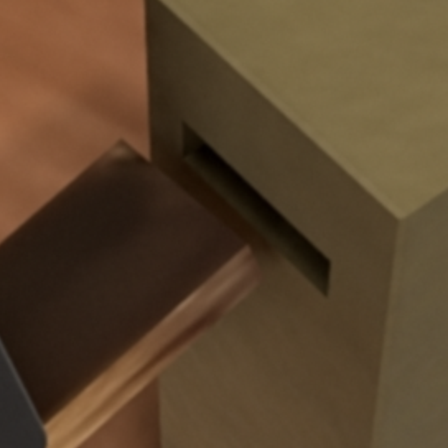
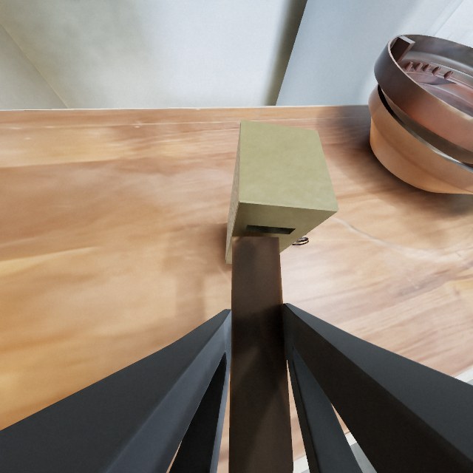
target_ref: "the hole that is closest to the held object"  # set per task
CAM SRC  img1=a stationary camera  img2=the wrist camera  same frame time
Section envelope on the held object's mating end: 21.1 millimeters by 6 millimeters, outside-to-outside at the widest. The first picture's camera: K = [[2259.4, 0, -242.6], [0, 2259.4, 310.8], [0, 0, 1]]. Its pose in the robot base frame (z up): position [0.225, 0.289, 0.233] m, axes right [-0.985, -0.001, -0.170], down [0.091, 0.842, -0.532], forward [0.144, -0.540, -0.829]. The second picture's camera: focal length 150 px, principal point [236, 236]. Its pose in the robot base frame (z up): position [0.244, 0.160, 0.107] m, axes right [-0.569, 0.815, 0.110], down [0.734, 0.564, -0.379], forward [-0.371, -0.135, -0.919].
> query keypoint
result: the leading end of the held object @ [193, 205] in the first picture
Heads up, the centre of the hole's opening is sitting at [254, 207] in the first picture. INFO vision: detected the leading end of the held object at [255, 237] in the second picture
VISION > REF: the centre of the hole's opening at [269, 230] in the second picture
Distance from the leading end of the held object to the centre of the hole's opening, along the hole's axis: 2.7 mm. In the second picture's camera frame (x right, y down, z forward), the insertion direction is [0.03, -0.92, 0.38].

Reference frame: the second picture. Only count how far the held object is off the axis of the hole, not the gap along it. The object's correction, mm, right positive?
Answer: 7 mm

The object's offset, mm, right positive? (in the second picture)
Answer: -7 mm

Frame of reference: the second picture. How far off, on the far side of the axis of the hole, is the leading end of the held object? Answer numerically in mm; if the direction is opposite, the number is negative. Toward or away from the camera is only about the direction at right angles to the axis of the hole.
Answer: 2

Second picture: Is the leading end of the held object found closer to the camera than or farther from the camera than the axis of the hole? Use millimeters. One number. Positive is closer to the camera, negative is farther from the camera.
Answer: -2

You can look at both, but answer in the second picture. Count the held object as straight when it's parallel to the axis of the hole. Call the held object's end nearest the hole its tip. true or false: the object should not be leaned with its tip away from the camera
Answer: false

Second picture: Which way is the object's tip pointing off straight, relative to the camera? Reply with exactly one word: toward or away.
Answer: toward

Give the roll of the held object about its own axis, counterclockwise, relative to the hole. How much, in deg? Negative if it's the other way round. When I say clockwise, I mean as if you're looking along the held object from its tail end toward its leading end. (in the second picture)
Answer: 12.3

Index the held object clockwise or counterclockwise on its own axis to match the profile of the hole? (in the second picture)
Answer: Clockwise

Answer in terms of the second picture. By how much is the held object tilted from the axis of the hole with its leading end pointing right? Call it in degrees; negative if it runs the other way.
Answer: 0.7
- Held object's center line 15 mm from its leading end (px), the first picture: [81, 303]
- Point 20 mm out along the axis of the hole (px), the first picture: [90, 318]
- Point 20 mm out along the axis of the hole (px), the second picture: [272, 274]
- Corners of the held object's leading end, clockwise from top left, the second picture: [232, 236], [278, 235], [276, 238], [233, 238]
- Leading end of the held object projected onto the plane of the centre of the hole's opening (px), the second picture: [254, 232]
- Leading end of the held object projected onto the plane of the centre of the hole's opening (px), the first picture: [214, 191]
